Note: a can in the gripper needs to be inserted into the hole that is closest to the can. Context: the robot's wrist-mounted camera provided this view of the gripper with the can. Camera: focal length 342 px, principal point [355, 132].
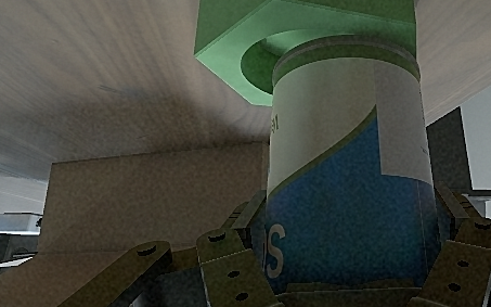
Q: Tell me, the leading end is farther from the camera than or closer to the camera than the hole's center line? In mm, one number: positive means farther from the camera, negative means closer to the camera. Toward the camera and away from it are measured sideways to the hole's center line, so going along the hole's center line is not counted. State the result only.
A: 1
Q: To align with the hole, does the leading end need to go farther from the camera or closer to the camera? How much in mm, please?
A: 1 mm closer
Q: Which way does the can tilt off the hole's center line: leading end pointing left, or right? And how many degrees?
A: 1 deg right
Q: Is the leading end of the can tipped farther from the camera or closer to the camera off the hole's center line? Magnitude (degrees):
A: 4 deg farther
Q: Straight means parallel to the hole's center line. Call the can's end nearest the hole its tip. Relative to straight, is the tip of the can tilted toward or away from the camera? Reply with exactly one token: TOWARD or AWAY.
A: AWAY
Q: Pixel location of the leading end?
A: [346, 81]
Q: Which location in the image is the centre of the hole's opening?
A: [317, 73]
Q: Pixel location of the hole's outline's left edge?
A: [242, 74]
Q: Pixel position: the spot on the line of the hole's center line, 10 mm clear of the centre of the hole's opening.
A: [317, 93]
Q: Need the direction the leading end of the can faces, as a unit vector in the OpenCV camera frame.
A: [-0.04, -0.92, 0.38]
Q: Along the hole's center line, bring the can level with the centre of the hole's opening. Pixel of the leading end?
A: [346, 73]
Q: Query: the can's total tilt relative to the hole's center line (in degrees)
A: 4
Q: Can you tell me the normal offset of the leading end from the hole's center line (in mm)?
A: 13
